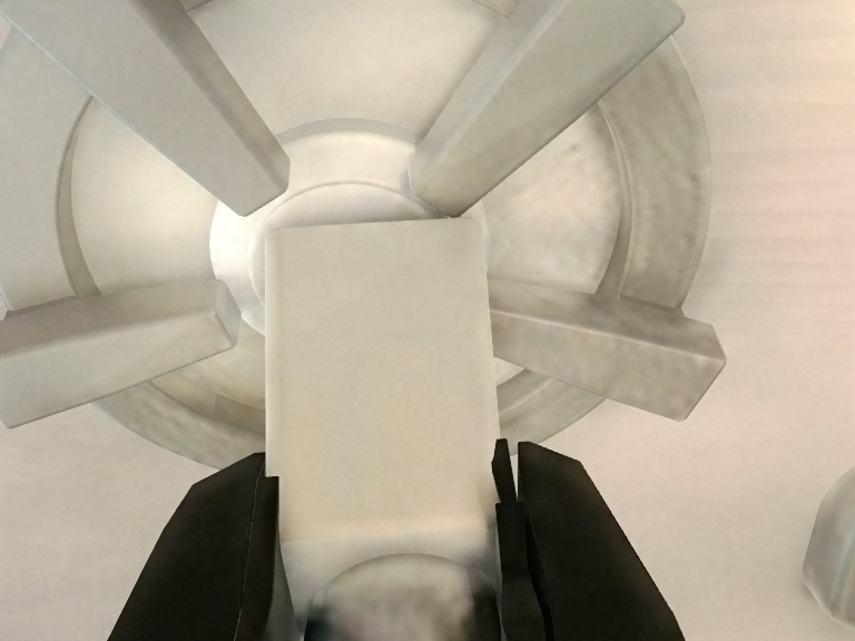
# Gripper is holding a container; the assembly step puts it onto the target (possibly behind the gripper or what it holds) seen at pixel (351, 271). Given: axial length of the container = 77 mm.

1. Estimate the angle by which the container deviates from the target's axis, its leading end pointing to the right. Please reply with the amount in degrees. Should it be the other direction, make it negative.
-1
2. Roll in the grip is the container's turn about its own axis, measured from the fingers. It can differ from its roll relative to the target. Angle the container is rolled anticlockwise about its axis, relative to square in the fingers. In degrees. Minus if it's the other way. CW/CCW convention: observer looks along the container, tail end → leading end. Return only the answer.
-1
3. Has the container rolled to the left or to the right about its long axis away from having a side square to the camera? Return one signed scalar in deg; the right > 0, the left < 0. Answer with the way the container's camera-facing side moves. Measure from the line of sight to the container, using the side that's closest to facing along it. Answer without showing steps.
-1
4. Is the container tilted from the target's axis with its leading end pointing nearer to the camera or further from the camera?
nearer
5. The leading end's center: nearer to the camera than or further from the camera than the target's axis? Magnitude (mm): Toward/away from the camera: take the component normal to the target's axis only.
0 mm
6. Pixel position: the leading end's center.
(379, 300)
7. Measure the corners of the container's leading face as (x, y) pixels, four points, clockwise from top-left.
(263, 226), (482, 214), (478, 364), (288, 375)
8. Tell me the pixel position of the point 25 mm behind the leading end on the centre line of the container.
(384, 412)
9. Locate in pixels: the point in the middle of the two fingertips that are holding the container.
(388, 513)
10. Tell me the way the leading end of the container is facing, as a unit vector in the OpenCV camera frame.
[-0.07, -0.69, 0.72]
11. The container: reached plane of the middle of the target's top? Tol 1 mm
no
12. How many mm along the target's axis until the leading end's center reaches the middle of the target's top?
9 mm
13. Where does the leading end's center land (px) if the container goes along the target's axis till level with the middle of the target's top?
(378, 269)
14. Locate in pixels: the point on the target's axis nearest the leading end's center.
(350, 302)
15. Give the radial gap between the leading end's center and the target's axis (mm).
5
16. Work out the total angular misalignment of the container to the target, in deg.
4
